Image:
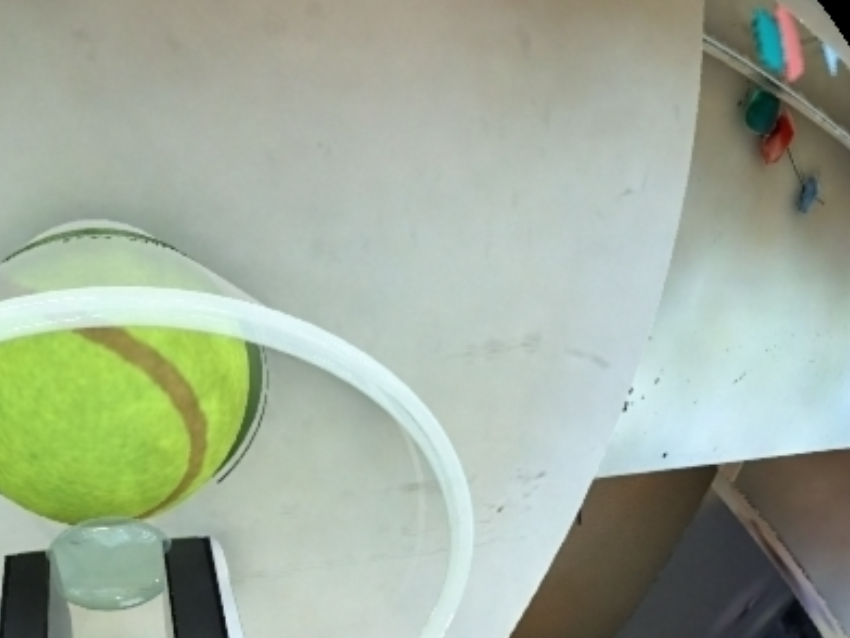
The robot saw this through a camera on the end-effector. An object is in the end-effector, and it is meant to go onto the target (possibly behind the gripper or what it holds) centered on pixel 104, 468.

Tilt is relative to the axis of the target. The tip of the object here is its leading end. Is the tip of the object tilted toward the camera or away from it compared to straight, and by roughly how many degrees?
Toward the camera, 8°
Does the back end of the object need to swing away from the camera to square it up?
No
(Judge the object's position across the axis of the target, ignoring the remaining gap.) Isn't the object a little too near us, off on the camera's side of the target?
No
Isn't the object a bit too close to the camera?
No
